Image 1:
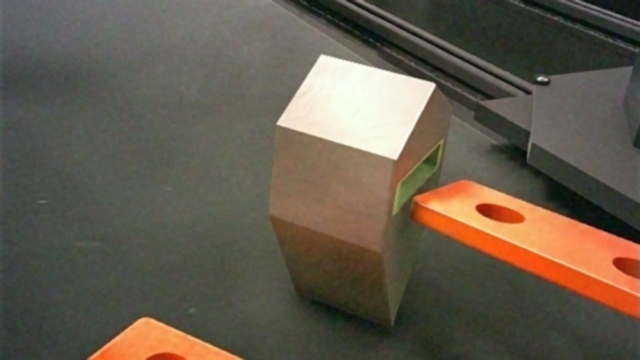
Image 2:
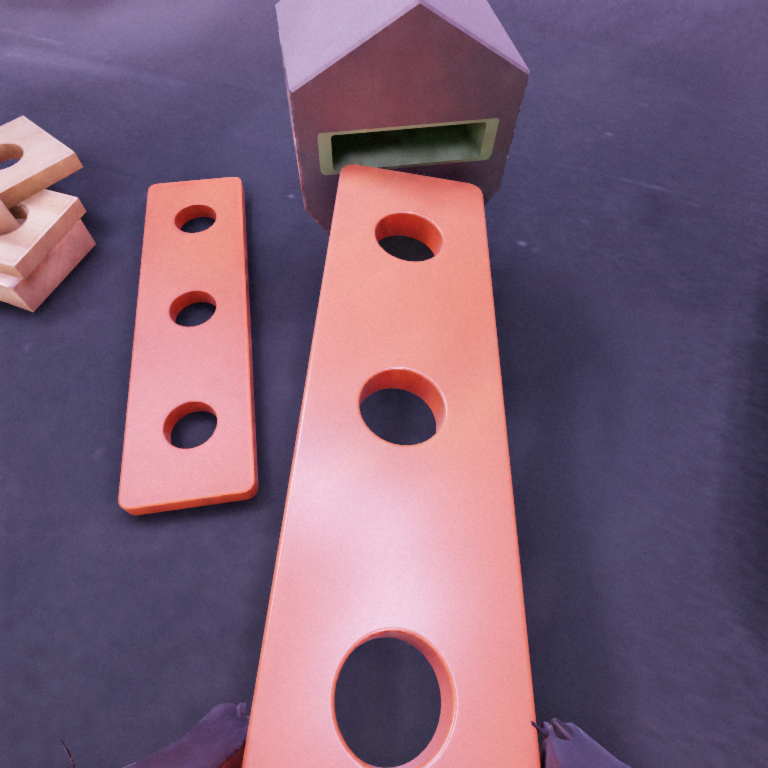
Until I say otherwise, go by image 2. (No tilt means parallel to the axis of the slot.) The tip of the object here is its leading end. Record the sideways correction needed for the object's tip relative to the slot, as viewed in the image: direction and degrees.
Left, 12°
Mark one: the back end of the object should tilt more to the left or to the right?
right
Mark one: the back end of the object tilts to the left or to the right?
left
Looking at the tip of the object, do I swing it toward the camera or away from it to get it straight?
Toward
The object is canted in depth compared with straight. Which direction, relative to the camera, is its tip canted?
Away from the camera
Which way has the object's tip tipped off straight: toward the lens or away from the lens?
Away from the lens, by 6°.
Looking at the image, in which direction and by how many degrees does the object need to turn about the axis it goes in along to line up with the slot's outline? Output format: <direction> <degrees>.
counterclockwise 7
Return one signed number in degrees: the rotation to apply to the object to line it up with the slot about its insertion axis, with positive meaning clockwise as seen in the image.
-7
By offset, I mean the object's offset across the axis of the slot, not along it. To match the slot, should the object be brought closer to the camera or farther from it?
Closer
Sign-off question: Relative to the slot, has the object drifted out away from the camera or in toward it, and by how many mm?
Out away from the camera, 4.2 mm
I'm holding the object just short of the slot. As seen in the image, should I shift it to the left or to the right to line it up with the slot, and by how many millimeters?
To the right, 2.1 mm
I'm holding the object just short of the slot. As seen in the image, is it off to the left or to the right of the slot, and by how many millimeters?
To the left, 2.1 mm
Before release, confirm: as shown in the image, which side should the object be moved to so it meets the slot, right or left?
Right
